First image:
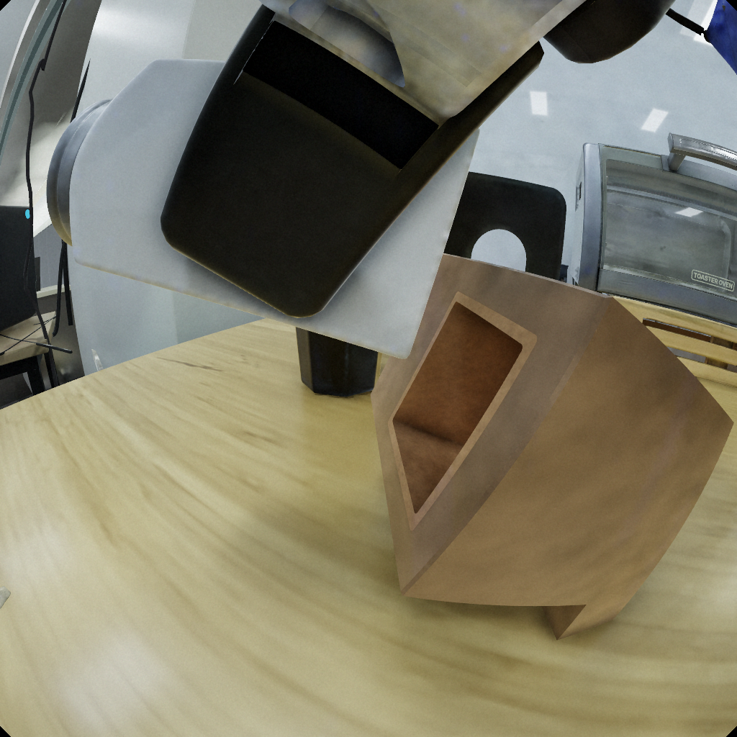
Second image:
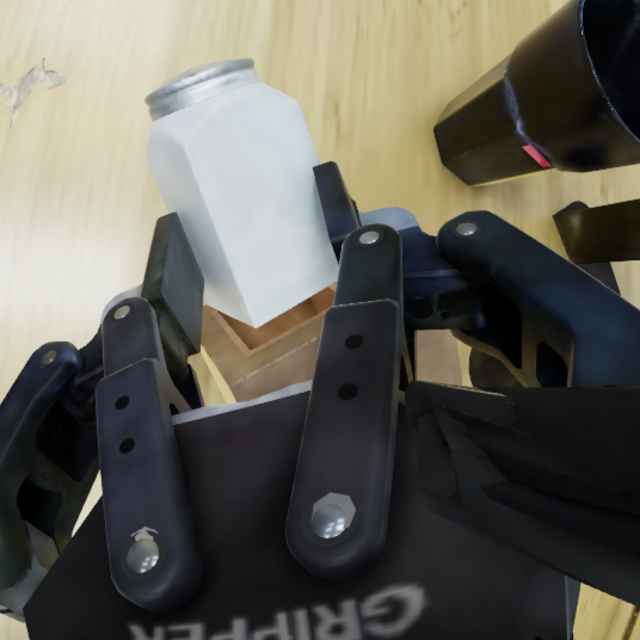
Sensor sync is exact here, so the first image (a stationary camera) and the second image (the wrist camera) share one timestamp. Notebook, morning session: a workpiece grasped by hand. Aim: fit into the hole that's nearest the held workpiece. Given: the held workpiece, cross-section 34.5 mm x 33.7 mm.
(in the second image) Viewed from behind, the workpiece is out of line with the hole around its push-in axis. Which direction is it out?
Counterclockwise

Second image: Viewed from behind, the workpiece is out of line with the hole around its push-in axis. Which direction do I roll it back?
Clockwise

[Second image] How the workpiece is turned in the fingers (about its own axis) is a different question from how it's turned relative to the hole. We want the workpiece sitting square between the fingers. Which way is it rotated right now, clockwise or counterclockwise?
Right now it's rotated counterclockwise, by 34°.

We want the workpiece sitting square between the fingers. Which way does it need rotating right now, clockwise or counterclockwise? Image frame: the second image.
It needs rotating clockwise, by 34°.

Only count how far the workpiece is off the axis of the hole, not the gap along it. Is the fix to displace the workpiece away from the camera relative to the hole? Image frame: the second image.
Yes

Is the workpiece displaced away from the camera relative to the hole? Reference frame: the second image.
No

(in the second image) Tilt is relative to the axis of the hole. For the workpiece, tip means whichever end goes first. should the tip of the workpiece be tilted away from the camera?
yes

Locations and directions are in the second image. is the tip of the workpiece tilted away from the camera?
no

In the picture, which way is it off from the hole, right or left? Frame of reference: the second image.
right
